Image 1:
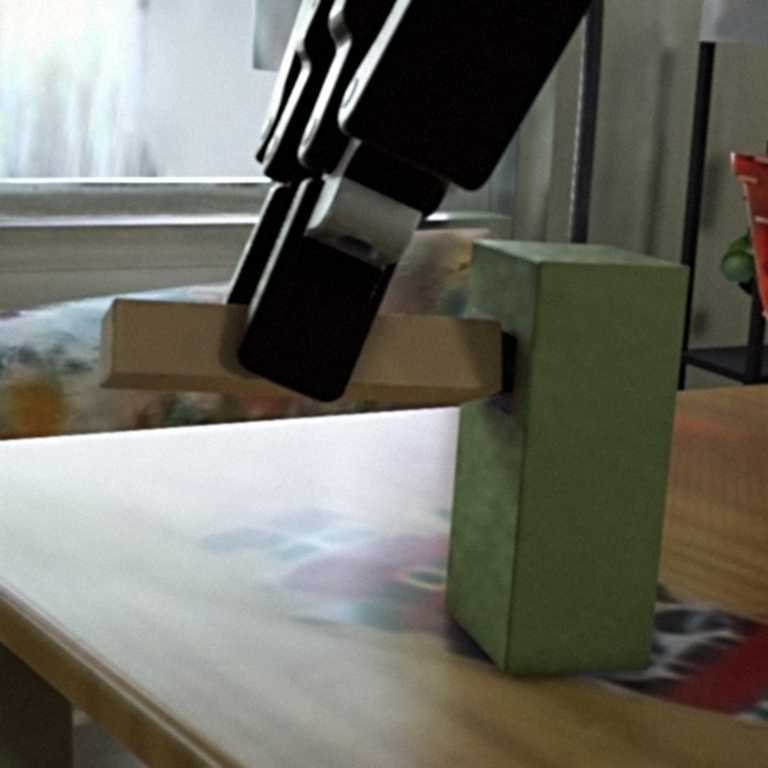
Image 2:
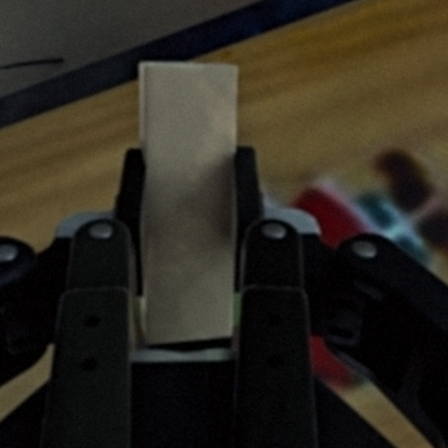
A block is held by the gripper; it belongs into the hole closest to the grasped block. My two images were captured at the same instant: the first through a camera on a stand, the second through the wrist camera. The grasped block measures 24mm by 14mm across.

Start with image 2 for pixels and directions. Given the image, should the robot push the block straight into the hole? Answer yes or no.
No. Roll the block 18 degrees clockwise, as seen from its back end. Then slide it straight in.
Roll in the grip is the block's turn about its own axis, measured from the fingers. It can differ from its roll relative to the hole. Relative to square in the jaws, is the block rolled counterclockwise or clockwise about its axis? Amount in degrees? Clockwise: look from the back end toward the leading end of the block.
counterclockwise, 11 degrees
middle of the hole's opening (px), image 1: (493, 365)
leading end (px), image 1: (482, 363)
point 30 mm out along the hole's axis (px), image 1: (349, 362)
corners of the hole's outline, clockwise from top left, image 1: (476, 318), (518, 337), (511, 417), (470, 391)
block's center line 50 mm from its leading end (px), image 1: (236, 351)
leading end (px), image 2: (185, 330)
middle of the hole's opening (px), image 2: (187, 337)
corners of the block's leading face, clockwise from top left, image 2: (140, 323), (221, 315), (232, 336), (146, 345)
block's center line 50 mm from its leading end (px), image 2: (186, 157)
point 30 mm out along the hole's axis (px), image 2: (187, 235)
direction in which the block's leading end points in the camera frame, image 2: [-0.02, 0.99, 0.17]
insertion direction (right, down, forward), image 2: [-0.01, 0.99, 0.14]
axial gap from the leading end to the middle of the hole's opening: 2 mm
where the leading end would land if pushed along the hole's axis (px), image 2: (185, 338)
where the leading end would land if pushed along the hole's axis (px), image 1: (493, 364)
